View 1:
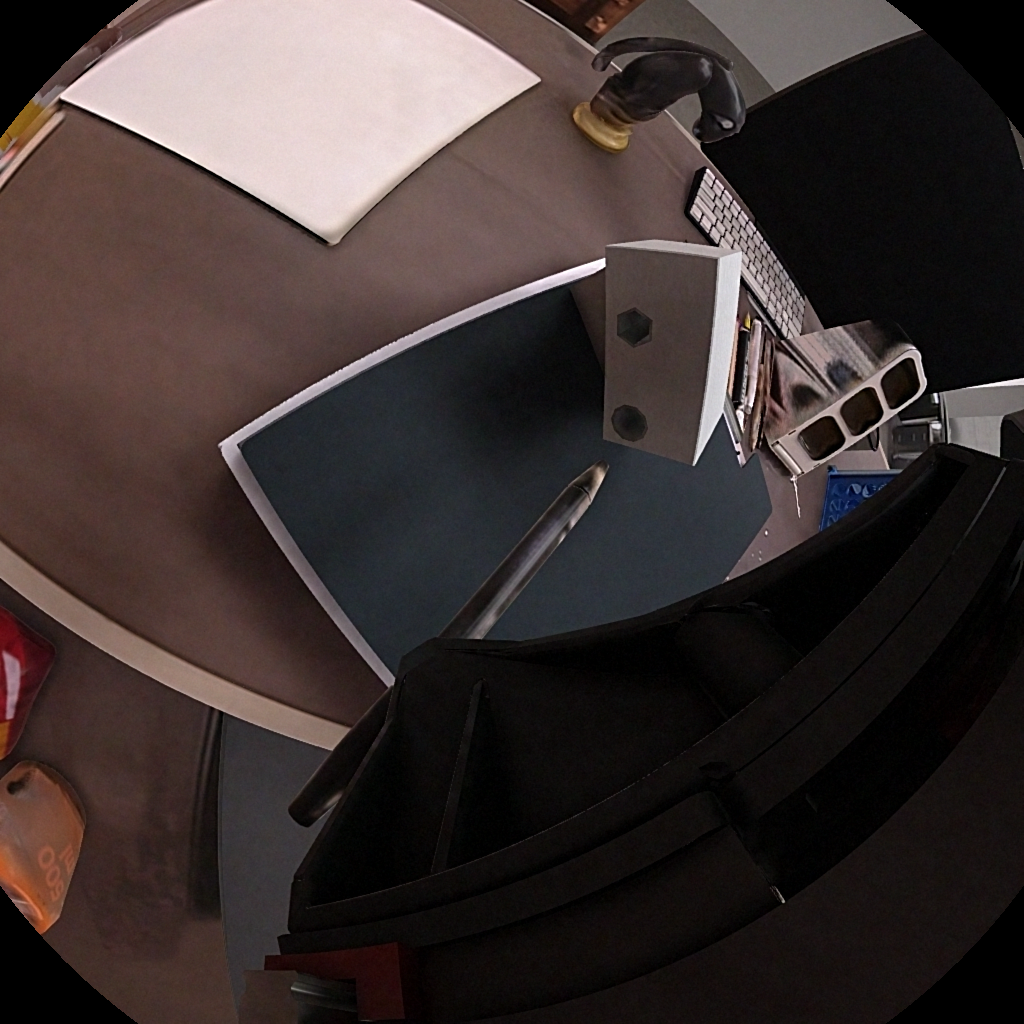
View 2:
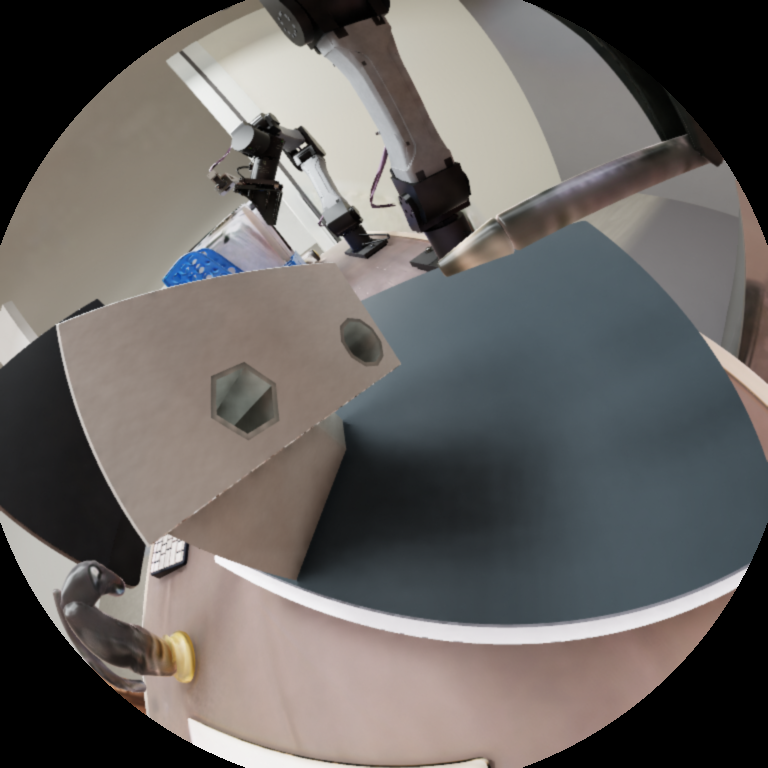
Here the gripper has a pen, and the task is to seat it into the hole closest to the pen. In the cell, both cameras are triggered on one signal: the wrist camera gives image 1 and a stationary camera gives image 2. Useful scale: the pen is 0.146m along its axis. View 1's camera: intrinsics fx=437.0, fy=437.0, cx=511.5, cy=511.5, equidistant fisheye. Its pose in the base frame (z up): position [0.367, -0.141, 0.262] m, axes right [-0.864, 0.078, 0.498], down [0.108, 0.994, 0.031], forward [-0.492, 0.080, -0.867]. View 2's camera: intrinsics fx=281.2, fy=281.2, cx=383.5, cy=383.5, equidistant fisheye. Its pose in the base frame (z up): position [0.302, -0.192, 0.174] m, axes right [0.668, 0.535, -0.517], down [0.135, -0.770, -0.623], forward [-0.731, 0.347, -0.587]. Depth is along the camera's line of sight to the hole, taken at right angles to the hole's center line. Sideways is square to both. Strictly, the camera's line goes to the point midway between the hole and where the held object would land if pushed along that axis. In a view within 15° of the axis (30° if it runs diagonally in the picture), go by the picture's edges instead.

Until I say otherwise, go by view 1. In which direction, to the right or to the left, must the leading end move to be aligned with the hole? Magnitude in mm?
left, 3.4 mm
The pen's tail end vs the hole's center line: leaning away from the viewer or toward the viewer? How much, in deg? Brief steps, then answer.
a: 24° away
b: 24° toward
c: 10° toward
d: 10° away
If it were straight, the pen would be seen about 40° from end-on
It's seen about 50° from end-on
Its tail end leans 50 - 40 = 10° away from the viewer, so its leading end points toward the viewer
Final answer: d
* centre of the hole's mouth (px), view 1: (629, 423)
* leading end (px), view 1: (604, 463)
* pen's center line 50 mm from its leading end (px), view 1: (520, 565)
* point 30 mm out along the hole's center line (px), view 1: (597, 457)
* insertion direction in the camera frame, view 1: [0.58, -0.55, 0.61]
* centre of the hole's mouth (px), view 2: (362, 341)
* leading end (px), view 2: (441, 270)
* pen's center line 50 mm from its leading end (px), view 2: (609, 182)
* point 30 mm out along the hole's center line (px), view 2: (446, 280)
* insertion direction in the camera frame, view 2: [-0.68, 0.39, 0.62]
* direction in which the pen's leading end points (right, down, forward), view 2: [-0.78, 0.40, 0.47]
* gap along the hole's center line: 30.0 mm
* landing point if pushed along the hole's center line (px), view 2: (360, 331)
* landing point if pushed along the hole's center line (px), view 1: (635, 429)
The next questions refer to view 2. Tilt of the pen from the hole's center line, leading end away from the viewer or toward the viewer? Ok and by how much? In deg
toward, 9°
